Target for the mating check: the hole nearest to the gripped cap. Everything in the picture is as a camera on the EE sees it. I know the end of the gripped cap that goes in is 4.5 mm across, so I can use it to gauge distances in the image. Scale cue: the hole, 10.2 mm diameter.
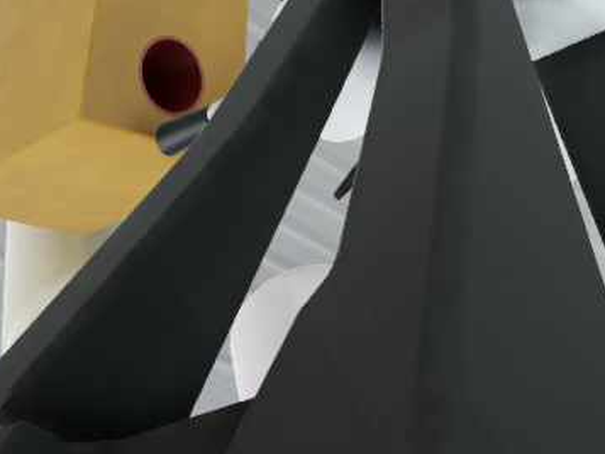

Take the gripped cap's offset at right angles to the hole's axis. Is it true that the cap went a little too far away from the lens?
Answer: No
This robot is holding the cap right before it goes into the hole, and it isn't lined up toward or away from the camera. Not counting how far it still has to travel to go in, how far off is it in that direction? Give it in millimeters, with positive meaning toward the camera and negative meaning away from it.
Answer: +6 mm
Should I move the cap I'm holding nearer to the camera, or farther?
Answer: I should move it farther.
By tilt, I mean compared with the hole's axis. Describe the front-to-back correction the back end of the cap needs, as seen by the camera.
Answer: Leaning away from the camera
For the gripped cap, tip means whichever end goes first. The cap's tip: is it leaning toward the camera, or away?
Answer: away
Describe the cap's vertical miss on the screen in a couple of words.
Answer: Too far down
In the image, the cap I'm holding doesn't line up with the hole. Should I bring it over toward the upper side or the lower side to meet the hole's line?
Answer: upper
